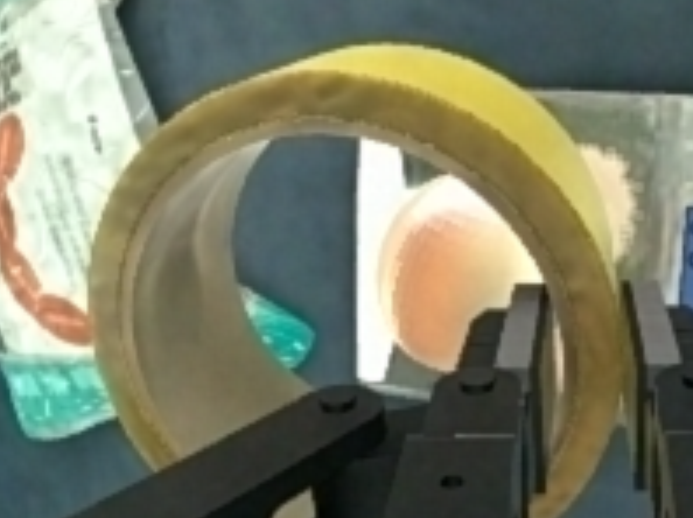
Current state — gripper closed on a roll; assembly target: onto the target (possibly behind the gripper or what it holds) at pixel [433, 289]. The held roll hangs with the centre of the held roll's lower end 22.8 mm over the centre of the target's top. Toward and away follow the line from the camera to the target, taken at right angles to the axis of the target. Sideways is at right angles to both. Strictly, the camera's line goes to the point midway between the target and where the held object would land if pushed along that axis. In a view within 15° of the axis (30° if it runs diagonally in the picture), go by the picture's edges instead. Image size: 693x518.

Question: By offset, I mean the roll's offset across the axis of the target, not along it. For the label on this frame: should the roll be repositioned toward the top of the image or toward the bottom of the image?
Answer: Bottom
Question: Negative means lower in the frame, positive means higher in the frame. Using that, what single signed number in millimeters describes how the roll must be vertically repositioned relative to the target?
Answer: -10 mm
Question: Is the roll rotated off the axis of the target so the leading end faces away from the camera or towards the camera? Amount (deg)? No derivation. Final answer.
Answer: away, 7°
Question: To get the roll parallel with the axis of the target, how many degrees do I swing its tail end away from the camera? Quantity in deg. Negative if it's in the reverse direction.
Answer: 7
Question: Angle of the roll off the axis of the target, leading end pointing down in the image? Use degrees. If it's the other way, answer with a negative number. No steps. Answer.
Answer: -12
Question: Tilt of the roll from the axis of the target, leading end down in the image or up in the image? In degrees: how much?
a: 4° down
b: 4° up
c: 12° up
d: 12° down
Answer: c
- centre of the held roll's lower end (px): (393, 264)
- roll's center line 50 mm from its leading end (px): (337, 355)
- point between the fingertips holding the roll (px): (588, 346)
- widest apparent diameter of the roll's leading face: 430 px
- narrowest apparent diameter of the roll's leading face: 396 px
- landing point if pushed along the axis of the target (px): (430, 246)
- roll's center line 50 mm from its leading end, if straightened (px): (280, 320)
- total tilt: 14°
